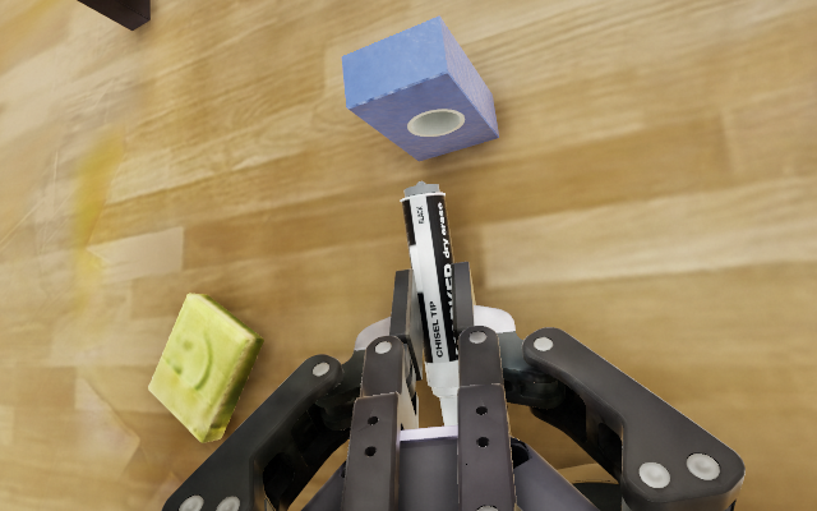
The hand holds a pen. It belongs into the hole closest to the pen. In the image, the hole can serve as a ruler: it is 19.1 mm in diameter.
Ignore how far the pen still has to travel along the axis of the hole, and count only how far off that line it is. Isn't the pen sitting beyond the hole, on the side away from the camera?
Yes
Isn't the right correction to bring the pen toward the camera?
Yes
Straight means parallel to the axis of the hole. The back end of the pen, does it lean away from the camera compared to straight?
Yes
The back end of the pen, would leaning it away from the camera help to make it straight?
No
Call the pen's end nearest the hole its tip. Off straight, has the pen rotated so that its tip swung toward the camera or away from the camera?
Toward the camera
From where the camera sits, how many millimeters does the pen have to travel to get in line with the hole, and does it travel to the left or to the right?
9 mm, to the right
